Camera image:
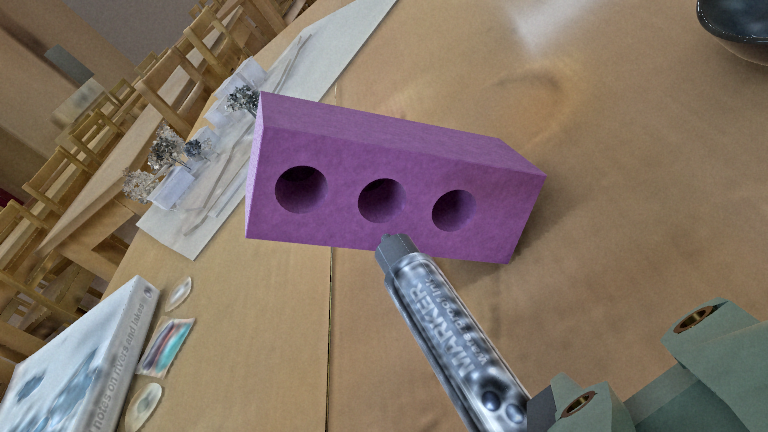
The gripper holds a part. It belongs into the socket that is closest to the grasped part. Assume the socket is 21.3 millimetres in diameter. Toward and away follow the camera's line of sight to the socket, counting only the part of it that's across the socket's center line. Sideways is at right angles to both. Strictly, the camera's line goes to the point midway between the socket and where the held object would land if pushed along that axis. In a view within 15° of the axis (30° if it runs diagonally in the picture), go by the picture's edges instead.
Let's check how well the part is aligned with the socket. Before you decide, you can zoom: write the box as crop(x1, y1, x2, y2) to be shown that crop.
crop(230, 100, 510, 380)
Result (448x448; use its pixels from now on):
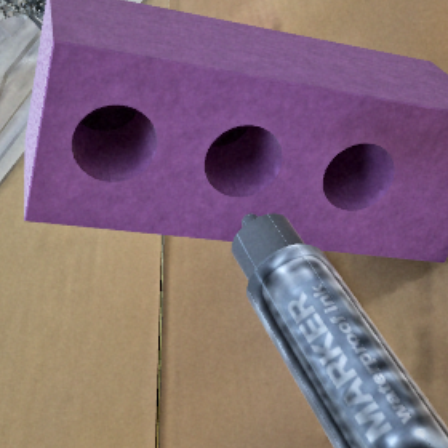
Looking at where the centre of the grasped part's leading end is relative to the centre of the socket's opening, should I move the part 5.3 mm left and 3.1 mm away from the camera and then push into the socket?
No. That move goes the wrong way. Swing the part's tail end 5.5° left and 17.5° toward the camera, pivoting on its leading end. Shift the part 5.3 mm right and 3.1 mm away from the camera. Then slide it straight in.
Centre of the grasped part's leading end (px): (246, 216)
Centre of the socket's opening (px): (243, 162)
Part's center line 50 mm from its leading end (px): (359, 391)
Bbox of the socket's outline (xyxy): [204, 125, 282, 196]
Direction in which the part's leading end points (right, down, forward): [-0.43, -0.64, 0.64]
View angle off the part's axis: 51.9°
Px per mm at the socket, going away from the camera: 3.3
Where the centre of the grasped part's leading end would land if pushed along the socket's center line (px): (221, 161)
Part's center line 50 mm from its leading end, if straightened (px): (315, 361)
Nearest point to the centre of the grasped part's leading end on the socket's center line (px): (272, 216)
